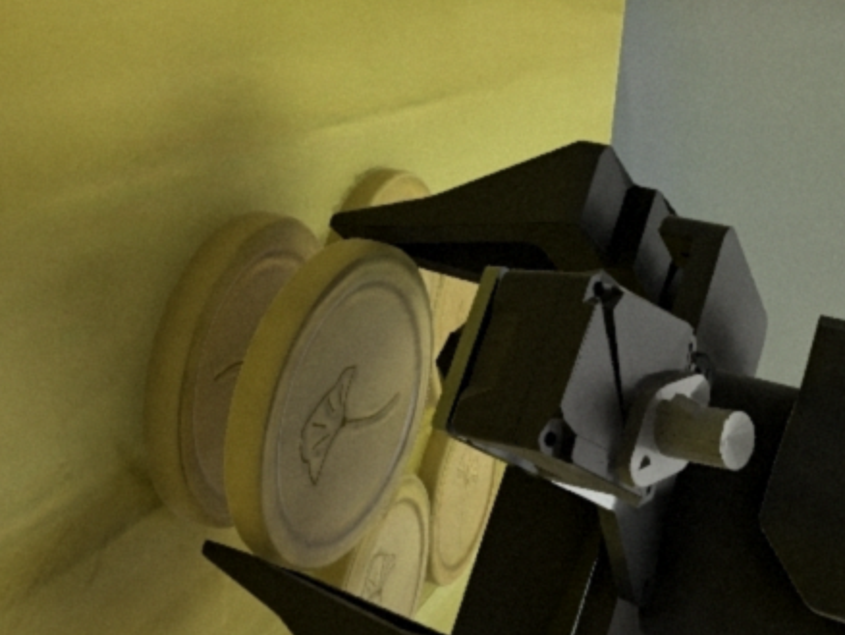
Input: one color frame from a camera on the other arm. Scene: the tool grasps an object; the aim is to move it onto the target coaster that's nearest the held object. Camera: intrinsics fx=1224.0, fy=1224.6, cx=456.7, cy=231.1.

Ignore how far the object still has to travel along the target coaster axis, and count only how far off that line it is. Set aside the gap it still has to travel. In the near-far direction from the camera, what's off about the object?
It's too near the camera.

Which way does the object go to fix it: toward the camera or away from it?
Away from the camera, 5.7 mm.

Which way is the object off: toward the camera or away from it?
Toward the camera, 5.7 mm.

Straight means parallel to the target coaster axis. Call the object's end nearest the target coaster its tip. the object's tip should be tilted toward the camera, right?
yes

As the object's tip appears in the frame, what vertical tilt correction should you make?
Tip tilted down

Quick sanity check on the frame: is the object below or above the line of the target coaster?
Below

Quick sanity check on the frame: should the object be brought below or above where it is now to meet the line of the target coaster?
Above
